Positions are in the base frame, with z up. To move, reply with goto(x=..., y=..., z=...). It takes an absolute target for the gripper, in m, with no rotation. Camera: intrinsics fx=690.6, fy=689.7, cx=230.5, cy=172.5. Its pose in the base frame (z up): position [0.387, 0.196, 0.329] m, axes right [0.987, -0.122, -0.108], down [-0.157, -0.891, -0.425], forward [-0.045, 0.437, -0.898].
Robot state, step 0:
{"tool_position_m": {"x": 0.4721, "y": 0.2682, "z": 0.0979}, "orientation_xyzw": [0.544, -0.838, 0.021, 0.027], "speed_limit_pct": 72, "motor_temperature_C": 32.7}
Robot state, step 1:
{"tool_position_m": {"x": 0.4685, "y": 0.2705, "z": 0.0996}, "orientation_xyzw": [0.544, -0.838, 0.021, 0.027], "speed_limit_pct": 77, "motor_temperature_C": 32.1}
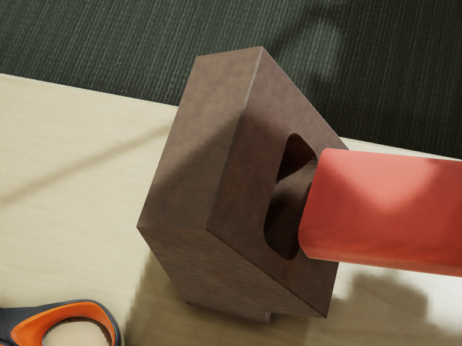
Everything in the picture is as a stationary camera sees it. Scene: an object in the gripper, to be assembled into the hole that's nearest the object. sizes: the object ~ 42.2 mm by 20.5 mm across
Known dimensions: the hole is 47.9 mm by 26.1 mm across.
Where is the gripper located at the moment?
{"x": 0.4685, "y": 0.2705, "z": 0.0996}
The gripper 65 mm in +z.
goto(x=0.4685, y=0.2705, z=0.1646)
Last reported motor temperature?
32.1 C
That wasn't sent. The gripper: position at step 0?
{"x": 0.4721, "y": 0.2682, "z": 0.0979}
